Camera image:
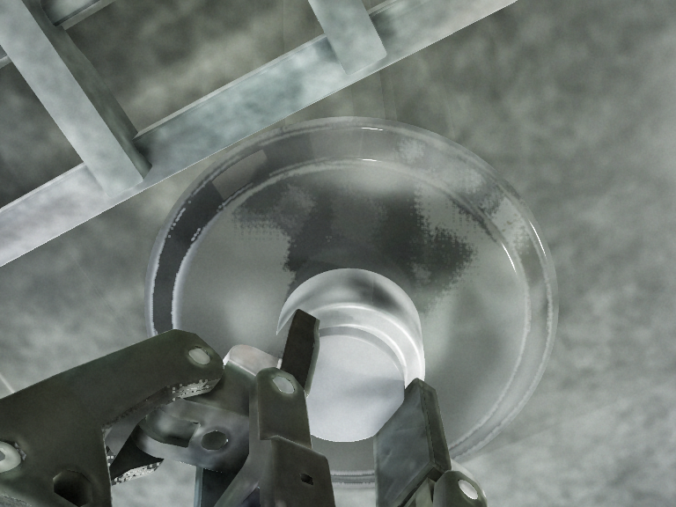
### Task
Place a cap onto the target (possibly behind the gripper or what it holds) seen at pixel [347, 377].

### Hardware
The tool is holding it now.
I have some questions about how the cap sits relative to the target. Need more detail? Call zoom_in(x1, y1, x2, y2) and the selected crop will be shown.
zoom_in(220, 240, 470, 490)
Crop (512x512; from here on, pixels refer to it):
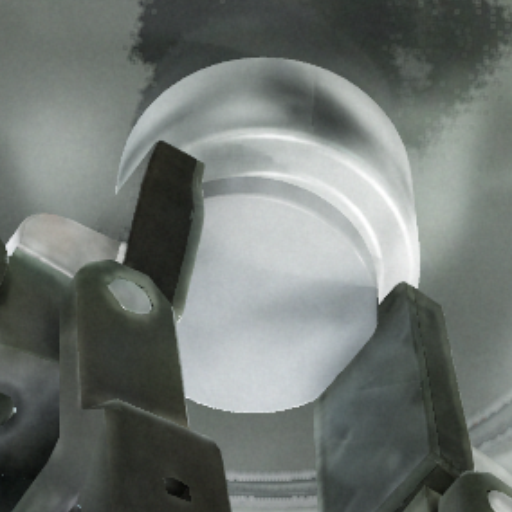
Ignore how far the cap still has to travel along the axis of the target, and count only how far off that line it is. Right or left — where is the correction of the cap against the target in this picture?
Right
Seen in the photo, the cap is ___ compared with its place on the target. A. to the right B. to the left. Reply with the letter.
B
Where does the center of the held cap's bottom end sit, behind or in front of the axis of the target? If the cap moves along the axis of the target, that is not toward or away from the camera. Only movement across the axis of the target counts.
In front
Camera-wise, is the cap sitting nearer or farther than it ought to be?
nearer
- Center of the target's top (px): (260, 280)
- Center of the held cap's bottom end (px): (249, 285)
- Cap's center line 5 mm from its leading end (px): (247, 306)
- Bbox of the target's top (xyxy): [144, 177, 377, 377]
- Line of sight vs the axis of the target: 32°
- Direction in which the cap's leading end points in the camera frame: [0.06, -0.40, 0.92]
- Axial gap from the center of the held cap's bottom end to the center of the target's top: 5.3 mm
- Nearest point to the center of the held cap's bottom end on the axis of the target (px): (259, 302)
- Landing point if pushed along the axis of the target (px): (251, 264)
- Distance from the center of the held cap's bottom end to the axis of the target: 3.0 mm
